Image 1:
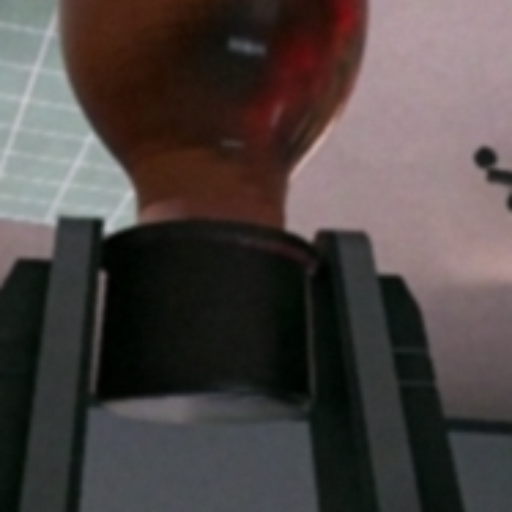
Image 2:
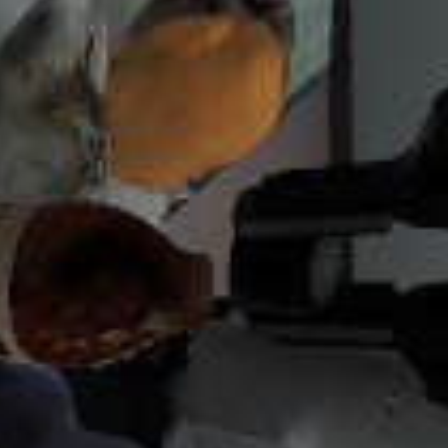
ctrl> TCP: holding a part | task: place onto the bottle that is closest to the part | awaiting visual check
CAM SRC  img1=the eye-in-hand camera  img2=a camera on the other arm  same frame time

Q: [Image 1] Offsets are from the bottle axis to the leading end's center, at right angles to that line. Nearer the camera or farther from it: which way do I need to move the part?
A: Farther from it.

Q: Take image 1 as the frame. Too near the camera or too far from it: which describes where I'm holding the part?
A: Too near the camera.

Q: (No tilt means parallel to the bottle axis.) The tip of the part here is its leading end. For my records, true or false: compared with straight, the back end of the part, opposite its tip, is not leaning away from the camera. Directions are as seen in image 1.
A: False

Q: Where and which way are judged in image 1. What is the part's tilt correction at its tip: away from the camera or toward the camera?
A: The tip needs 1.8° away from the camera.
